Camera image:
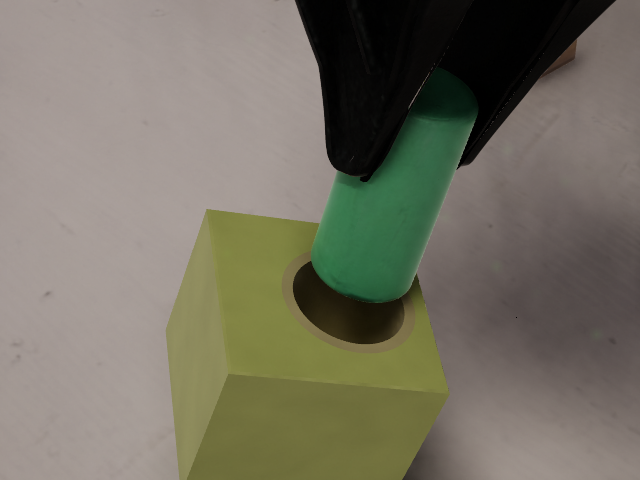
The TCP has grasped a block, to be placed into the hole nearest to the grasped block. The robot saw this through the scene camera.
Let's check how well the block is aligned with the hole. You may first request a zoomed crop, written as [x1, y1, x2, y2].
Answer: [190, 20, 560, 390]
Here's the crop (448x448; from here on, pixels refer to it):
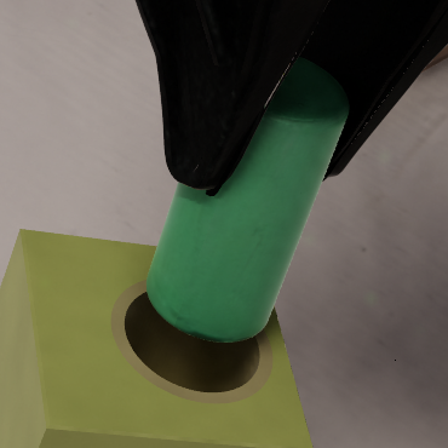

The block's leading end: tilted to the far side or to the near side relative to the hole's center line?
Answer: Near side

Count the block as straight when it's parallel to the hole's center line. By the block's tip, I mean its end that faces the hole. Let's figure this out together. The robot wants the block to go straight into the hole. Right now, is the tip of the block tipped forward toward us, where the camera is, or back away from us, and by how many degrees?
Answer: Forward toward us, 3.3 degrees.

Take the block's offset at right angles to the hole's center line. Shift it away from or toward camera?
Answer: Toward

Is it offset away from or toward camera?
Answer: Away

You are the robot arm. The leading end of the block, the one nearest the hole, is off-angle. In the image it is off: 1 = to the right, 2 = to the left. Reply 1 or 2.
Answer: 1

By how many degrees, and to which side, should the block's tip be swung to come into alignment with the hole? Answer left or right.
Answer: 3.8 degrees, left

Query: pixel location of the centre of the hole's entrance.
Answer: (192, 338)

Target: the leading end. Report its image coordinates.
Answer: (206, 302)

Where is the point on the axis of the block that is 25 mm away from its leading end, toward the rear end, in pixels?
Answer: (236, 218)

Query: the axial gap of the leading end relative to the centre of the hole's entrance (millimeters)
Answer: 2

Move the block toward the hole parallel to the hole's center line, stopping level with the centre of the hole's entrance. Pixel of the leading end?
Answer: (203, 307)

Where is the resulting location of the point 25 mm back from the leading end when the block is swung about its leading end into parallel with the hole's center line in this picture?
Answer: (241, 225)

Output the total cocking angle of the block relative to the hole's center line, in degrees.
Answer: 5.0
